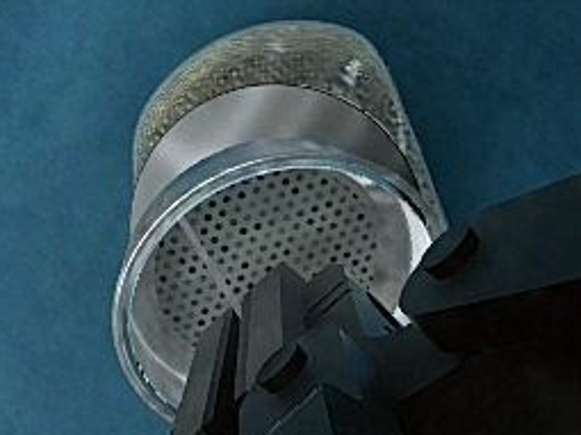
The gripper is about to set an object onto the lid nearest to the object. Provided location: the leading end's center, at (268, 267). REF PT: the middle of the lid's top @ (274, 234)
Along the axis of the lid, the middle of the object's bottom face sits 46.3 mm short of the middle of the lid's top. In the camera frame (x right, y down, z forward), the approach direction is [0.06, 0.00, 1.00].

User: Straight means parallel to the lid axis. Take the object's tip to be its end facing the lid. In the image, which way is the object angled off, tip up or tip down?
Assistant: Tip up
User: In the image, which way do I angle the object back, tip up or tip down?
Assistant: Tip down
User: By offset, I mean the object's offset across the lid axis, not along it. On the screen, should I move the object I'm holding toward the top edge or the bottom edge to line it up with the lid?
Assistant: bottom
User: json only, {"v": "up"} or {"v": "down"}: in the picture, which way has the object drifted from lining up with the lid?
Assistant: {"v": "up"}
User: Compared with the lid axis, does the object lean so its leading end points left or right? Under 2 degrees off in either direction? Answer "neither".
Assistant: Left
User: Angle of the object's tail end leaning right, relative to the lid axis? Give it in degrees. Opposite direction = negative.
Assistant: 19
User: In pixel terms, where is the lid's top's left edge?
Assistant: (127, 230)
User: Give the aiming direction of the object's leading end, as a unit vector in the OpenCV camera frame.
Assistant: [-0.28, -0.31, 0.91]
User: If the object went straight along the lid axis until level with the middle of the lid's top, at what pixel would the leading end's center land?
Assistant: (294, 223)
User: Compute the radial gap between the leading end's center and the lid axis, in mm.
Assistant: 4.7
